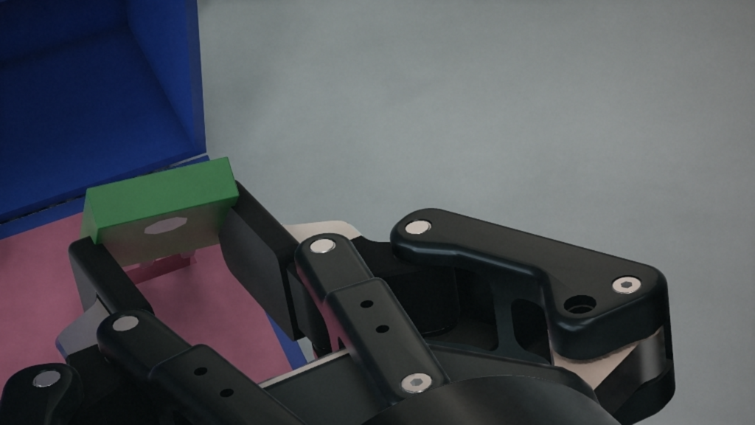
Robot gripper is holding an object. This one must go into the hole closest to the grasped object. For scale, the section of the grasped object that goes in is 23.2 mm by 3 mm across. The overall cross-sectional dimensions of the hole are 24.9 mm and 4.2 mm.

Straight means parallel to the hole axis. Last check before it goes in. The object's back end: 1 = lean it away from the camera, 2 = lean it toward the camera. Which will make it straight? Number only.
1
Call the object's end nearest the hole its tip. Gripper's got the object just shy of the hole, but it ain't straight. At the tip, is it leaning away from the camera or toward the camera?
Away
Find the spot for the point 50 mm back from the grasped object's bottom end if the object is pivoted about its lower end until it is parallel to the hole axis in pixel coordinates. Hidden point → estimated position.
[141, 154]
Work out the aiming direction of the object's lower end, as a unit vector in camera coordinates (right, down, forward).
[-0.20, 0.31, 0.93]
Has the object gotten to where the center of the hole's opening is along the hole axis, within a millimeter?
Yes
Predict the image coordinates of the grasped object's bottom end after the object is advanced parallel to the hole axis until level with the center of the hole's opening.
[143, 266]
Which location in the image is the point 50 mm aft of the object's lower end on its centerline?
[162, 198]
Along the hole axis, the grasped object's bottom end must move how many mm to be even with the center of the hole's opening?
1 mm
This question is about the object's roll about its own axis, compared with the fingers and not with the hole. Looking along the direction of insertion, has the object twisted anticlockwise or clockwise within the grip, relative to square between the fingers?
clockwise
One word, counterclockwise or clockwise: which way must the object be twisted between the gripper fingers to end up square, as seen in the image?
counterclockwise
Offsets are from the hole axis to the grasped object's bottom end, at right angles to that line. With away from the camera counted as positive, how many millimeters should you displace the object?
-2 mm
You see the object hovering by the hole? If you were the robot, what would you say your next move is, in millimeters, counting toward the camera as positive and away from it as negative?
+2 mm
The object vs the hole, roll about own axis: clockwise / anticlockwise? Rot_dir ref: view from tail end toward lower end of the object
Clockwise
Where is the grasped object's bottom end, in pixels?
[143, 265]
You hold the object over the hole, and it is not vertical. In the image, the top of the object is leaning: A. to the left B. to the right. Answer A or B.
B
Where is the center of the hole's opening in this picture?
[144, 273]
